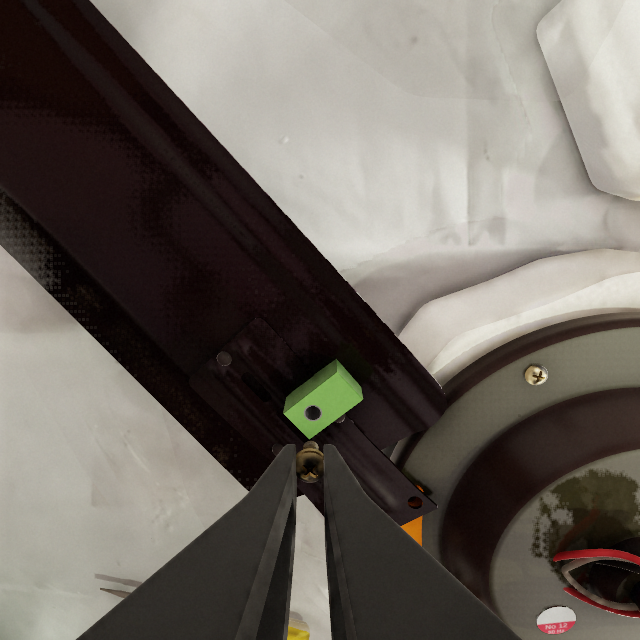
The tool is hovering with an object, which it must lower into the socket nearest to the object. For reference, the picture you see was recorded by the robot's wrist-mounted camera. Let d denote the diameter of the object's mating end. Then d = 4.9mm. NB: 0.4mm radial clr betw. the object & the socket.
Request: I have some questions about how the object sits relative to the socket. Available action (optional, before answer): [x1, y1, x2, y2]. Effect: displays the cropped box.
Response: [240, 390, 370, 520]
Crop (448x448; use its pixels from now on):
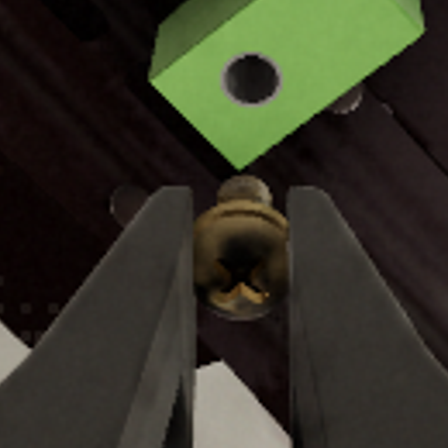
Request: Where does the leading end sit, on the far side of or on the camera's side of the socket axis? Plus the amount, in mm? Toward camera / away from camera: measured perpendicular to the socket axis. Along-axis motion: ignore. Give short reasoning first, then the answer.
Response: Leading end at (244, 196), socket at (251, 79)
Gap along the axis ≈ 17.5 mm
Pushed straight in, it lands at (250, 93)
Its miss has a component of 13.9 px away from the camera
Scale that way ≈ 8.32 px/mm
Offset = 13.9 / 8.32 = 1.7 mm
Final answer: far side, 1.7 mm
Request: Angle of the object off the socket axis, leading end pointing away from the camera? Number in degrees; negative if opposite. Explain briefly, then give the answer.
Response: If it were straight, the object would be seen about 36° from end-on
It's seen about 31° from end-on
Its tail end leans 36 - 31 = 5° towards the camera, so its leading end points away from the camera
Final answer: +5
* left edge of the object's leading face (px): (217, 194)
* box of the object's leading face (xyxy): [217, 172, 270, 219]
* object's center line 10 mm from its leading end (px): (241, 260)
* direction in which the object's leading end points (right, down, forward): [0.00, -0.23, 0.97]
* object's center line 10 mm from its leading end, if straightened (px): (239, 267)
